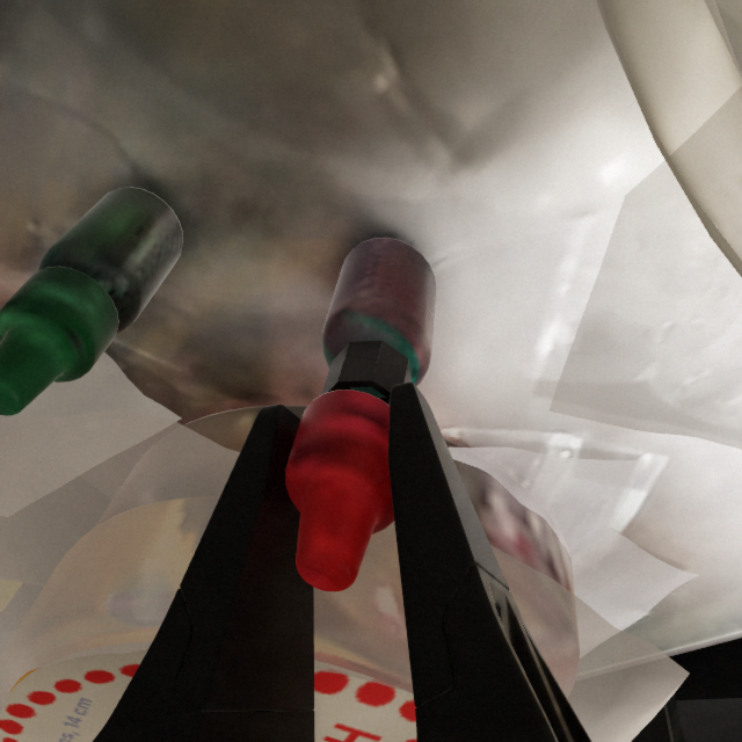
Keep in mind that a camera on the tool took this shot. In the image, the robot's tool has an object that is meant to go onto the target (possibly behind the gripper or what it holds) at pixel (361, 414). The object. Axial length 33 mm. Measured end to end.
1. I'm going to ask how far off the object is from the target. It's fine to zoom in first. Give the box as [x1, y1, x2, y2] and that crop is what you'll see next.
[210, 320, 580, 690]
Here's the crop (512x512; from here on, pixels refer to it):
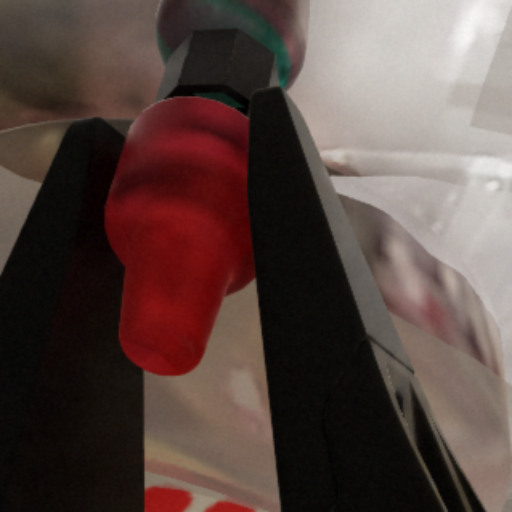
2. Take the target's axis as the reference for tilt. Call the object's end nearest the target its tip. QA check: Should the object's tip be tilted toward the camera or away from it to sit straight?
The tip should be tilted 4° toward the camera.
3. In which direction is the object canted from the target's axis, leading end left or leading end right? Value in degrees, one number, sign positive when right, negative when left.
1
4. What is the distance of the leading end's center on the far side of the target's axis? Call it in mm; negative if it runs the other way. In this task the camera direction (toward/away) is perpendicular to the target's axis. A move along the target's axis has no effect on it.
1.6
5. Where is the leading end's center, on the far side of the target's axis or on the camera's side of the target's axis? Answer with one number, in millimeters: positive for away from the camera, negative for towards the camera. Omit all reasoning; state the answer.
1.6
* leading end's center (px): (202, 158)
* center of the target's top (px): (210, 130)
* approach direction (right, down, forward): [0.15, -0.60, 0.79]
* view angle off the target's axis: 42°
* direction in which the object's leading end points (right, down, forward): [0.16, -0.54, 0.82]
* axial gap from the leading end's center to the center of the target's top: 4.0 mm
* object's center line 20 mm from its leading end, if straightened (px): (174, 270)
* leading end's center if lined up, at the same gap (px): (205, 149)
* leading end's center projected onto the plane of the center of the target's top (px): (207, 138)
